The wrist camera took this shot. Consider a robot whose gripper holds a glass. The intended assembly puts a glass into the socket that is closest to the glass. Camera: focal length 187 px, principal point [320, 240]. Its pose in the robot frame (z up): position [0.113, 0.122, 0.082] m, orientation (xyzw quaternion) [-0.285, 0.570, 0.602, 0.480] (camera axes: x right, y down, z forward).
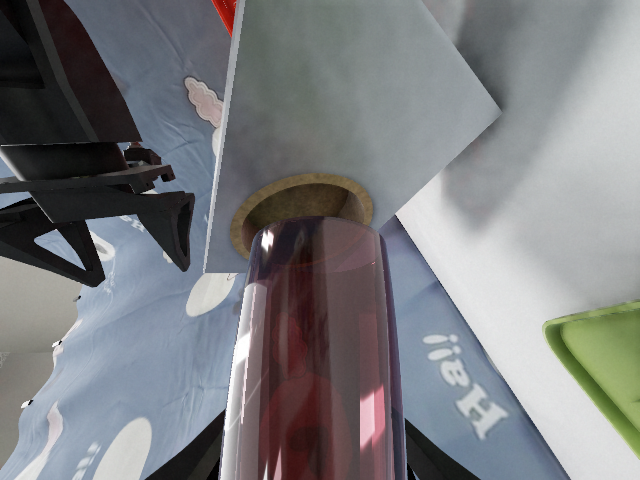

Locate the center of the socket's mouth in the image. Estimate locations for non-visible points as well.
[306, 233]
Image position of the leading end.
[319, 253]
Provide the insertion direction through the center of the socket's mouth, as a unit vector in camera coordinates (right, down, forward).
[-0.25, -0.80, 0.55]
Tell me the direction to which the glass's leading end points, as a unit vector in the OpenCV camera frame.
[0.02, -0.88, 0.48]
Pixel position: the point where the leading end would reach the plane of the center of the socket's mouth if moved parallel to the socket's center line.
[313, 232]
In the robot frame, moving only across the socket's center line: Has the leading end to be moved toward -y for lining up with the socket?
yes
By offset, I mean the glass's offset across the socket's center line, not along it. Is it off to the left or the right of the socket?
right
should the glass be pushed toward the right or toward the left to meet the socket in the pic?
toward the left
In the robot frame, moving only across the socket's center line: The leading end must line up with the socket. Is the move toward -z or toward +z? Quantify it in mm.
4 mm +z
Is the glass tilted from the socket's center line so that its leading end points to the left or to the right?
right
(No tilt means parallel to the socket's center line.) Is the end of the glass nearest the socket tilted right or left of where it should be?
right
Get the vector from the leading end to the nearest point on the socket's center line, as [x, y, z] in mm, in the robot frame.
[0.7, -1.7, 3.8]
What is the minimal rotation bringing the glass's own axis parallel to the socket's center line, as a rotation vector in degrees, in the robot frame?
[6, -16, -1]
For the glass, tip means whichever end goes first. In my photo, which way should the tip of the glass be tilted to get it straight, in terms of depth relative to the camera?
Away from the camera
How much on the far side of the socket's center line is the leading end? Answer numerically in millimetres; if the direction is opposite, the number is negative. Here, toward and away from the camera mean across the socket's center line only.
1
